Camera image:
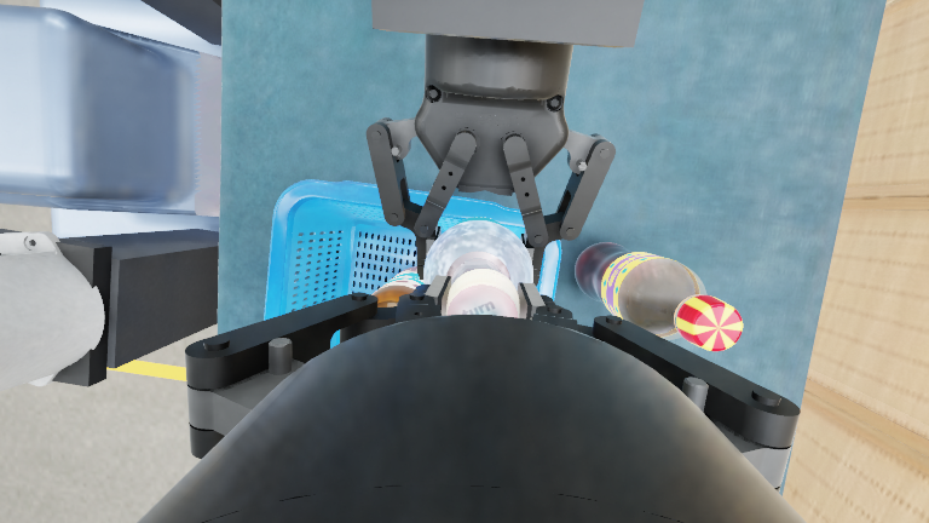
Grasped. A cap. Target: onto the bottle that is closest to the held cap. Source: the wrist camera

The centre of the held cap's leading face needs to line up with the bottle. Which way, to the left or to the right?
left

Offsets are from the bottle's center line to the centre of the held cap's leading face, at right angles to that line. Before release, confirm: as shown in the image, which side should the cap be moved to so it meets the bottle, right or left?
Left

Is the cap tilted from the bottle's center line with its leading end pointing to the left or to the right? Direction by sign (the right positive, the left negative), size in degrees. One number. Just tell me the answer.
1

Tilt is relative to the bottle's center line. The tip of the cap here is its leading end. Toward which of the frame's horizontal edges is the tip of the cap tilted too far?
Toward the top edge

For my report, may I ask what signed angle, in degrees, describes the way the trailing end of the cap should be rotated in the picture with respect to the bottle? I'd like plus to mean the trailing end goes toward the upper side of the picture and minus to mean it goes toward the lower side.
+9°

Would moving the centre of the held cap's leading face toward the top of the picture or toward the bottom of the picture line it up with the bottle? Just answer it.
up

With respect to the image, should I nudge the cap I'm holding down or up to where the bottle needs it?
up

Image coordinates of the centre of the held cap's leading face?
(483, 302)

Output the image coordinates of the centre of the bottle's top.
(477, 291)

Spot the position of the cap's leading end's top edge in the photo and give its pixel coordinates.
(483, 268)

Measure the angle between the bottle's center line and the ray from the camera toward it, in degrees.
11

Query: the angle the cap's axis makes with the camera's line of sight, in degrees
22

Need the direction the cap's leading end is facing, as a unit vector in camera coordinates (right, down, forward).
[0.06, -0.28, 0.96]

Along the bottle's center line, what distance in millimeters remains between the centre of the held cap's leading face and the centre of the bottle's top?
Can't tell exactly when looking along the axis: roughly 0 to 13 mm. A side view would help.

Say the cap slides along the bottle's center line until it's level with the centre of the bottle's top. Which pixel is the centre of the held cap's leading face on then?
(482, 300)

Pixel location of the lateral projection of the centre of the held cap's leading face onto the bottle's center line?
(477, 293)
